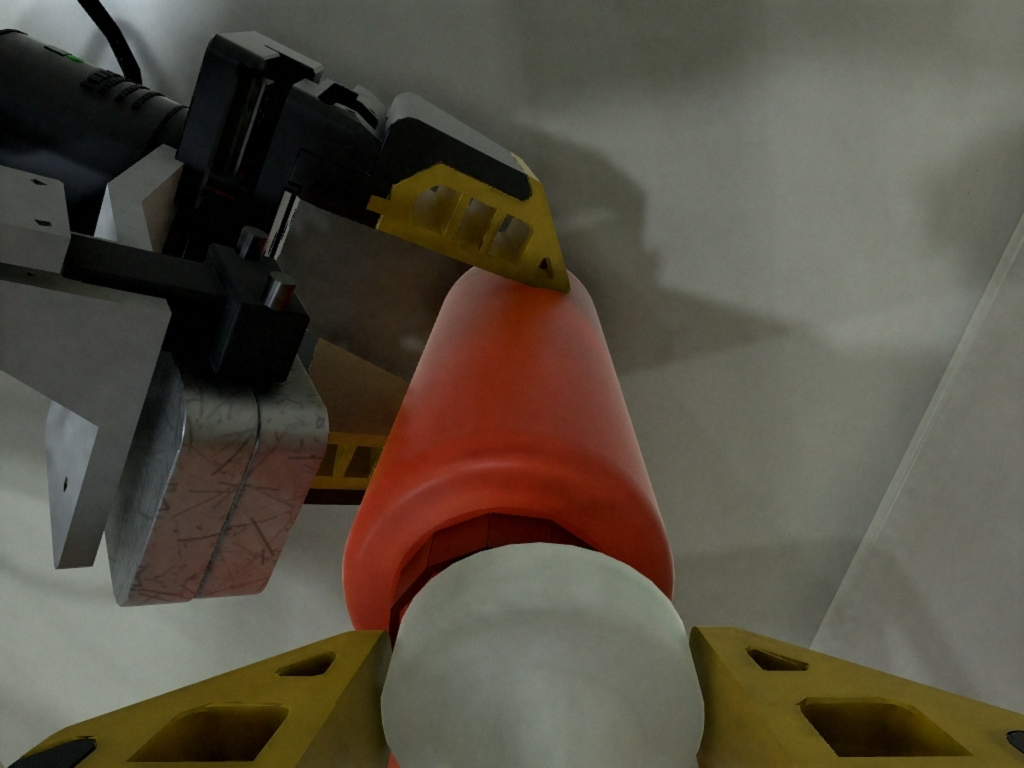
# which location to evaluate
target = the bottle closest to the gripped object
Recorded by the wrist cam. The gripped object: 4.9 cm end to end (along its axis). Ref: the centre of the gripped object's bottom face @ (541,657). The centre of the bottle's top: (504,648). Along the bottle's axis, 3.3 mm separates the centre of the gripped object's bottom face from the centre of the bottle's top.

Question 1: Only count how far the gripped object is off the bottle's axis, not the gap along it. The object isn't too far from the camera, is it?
No, it isn't.

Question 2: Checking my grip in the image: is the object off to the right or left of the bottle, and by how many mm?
Right, 5.2 mm

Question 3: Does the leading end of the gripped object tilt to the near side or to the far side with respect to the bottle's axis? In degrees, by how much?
Near side, 0.6 deg

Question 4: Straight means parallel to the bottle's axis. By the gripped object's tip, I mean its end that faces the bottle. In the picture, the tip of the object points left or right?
right
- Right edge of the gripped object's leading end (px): (688,662)
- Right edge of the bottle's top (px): (624,649)
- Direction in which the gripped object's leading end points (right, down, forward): [0.05, -0.39, 0.92]
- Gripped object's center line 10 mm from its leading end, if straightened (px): (543,716)
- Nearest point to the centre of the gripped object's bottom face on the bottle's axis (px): (504,665)
